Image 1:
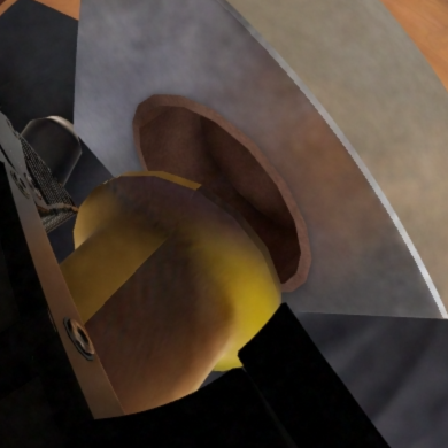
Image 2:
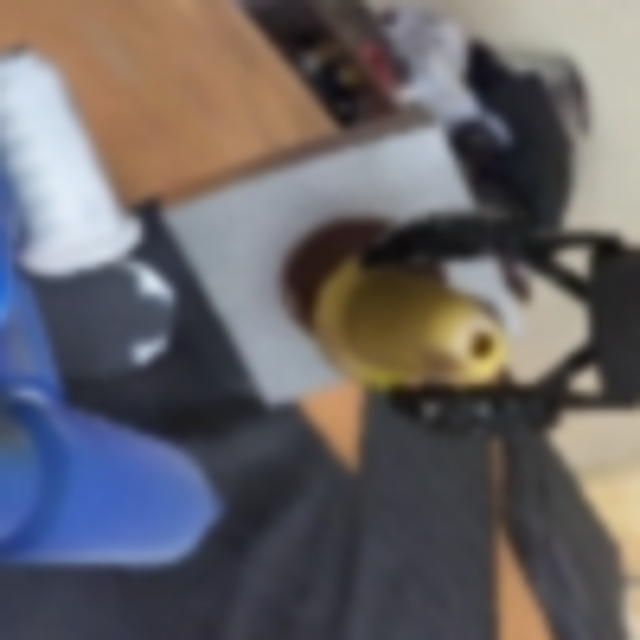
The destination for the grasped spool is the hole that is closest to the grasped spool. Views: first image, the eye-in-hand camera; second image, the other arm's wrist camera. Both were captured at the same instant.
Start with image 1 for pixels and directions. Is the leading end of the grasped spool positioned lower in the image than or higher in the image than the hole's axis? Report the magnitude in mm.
11.9 mm lower
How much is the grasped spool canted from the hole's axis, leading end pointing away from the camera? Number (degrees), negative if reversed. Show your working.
If it were straight, the grasped spool would be seen about 78° from end-on
It's seen about 49° from end-on
Its rear end leans 78 - 49 = 29° towards the camera, so its leading end points away from the camera
=> 29
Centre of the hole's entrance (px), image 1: (211, 201)
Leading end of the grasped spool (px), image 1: (169, 280)
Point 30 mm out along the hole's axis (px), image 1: (153, 250)
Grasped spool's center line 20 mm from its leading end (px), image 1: (138, 315)
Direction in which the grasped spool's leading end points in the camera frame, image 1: [0.48, -0.59, 0.65]
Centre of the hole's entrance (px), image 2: (364, 286)
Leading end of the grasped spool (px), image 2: (380, 319)
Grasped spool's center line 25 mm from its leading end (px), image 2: (406, 325)
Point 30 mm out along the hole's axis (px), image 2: (368, 300)
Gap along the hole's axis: 33.2 mm
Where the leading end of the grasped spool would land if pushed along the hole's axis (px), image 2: (374, 302)
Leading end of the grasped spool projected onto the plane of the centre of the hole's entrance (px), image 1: (232, 224)
